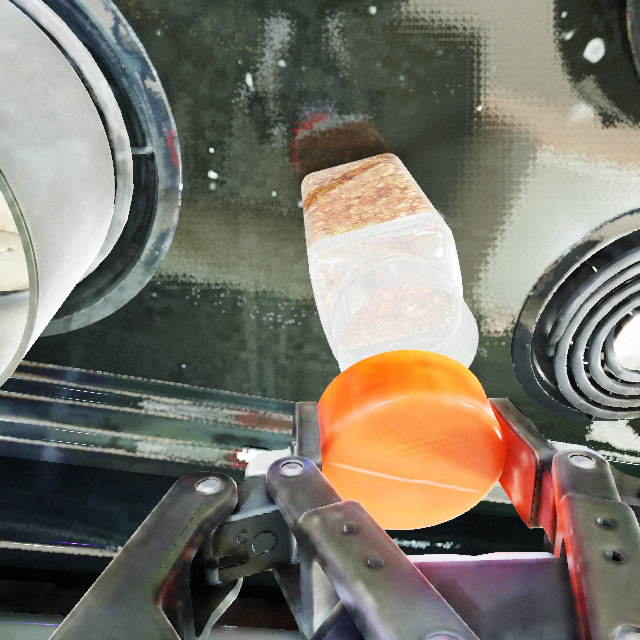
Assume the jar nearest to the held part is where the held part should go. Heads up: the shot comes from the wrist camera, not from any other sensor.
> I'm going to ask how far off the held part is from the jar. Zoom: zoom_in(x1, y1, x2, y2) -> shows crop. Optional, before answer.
zoom_in(170, 260, 460, 550)
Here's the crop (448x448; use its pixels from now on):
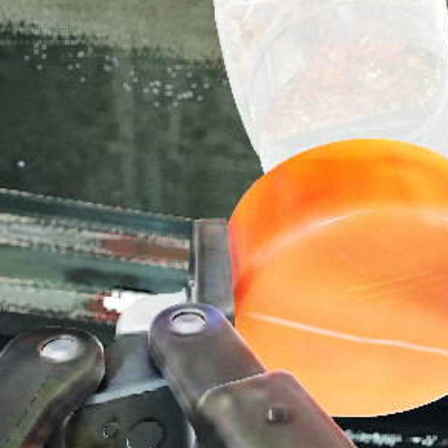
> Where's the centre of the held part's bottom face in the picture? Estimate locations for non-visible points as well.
(354,245)
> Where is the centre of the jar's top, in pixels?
(367,138)
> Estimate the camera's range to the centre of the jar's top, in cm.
18.4 cm
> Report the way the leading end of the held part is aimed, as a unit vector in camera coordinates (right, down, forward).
[-0.04, -0.52, 0.85]
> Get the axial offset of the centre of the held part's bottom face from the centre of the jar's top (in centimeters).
2.38 cm
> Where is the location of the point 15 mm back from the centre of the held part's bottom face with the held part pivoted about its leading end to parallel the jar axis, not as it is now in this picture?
(369,299)
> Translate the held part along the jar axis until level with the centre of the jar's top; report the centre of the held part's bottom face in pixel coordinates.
(334,175)
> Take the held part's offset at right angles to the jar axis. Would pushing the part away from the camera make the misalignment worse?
Yes
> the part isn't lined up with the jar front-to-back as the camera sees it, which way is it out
back, away from the camera
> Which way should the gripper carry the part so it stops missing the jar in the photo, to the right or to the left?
It should carry it to the right.
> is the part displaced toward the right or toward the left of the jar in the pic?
toward the left
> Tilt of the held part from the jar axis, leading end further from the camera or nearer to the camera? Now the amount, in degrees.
Further, 1°
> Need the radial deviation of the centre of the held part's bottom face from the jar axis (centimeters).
1.24 cm
